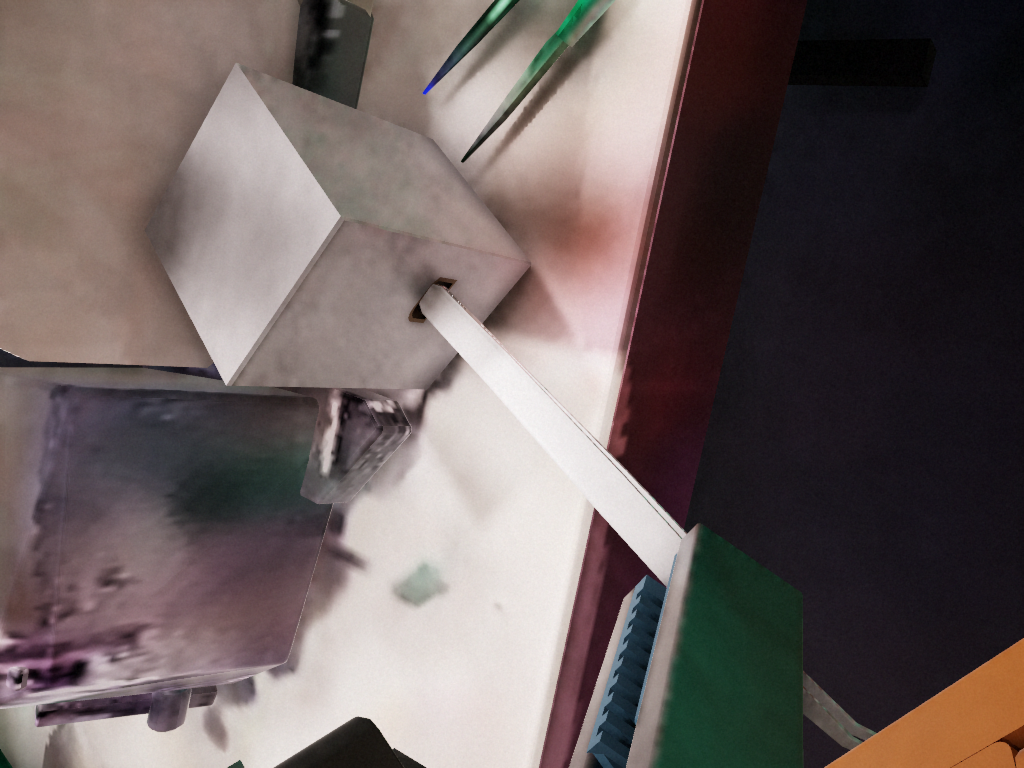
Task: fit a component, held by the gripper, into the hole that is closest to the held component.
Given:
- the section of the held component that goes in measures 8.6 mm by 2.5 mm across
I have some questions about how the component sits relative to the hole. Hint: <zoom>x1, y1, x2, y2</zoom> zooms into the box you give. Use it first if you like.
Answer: <zoom>340, 220, 540, 420</zoom>
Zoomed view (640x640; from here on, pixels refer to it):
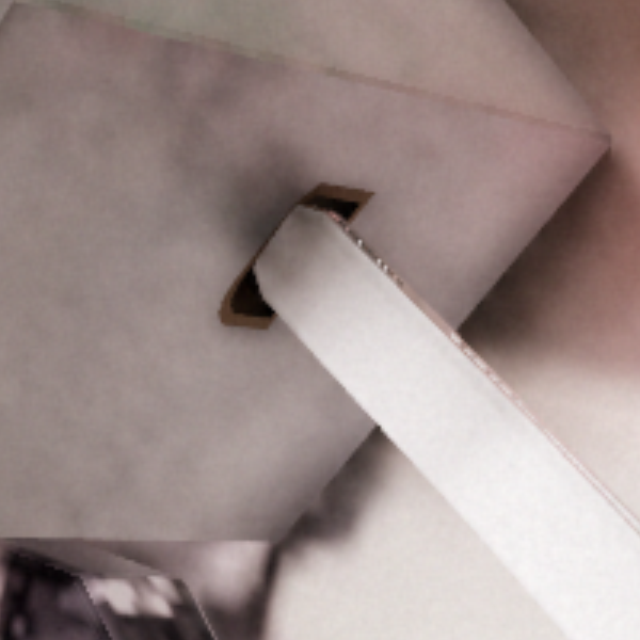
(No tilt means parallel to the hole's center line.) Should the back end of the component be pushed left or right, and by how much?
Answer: Left, 8°
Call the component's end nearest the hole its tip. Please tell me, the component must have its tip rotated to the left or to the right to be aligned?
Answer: To the right.
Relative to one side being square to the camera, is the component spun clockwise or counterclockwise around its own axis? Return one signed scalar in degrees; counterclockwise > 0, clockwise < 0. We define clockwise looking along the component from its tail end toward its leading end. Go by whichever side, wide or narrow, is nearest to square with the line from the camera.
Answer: +24
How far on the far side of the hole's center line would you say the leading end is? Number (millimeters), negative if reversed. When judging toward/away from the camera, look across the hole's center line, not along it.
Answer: -3.7
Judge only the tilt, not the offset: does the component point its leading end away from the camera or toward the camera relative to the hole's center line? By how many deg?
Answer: toward, 5°
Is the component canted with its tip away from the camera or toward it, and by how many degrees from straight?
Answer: Tip toward the camera, 5°
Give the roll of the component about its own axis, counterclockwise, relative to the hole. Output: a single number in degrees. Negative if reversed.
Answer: -1
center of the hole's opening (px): (288, 257)
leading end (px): (280, 236)
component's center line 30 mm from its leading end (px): (556, 527)
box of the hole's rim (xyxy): [230, 196, 361, 317]
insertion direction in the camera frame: [-0.53, -0.74, 0.41]
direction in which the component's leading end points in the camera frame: [-0.65, -0.69, 0.31]
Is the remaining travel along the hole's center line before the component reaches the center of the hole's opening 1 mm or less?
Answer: yes
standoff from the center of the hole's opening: 0.5 mm
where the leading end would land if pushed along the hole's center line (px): (276, 231)
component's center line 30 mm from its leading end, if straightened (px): (502, 551)
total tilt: 9°
